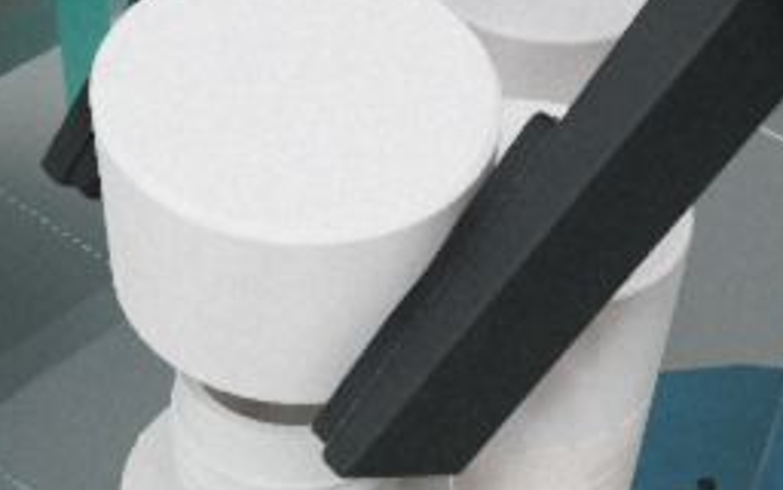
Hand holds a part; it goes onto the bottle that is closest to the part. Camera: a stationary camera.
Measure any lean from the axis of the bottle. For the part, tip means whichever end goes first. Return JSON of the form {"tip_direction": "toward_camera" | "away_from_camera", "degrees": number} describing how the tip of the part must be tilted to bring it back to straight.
{"tip_direction": "toward_camera", "degrees": 8}
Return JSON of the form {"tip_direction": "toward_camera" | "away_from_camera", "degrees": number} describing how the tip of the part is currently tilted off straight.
{"tip_direction": "away_from_camera", "degrees": 8}
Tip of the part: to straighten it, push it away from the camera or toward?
Toward
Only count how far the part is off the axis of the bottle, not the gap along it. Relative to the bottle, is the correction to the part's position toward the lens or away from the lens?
Toward the lens
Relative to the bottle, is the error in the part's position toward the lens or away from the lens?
Away from the lens
